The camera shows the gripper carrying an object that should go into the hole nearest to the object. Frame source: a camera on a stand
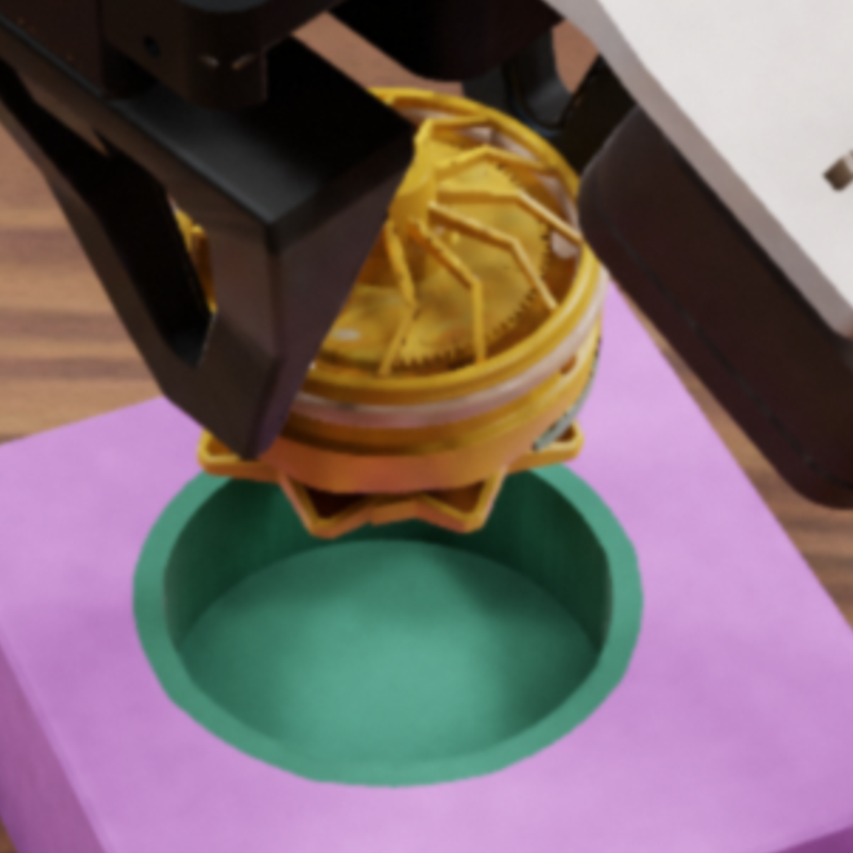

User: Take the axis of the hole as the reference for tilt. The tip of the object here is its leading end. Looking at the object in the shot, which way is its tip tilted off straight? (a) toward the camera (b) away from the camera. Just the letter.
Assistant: b
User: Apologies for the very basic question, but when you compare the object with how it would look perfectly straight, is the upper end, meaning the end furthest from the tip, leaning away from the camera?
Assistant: No
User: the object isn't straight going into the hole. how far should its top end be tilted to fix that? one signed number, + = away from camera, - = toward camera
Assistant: +3.4°
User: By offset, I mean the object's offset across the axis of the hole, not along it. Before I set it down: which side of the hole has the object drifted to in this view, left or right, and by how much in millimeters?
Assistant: Left, 0.7 millimeters
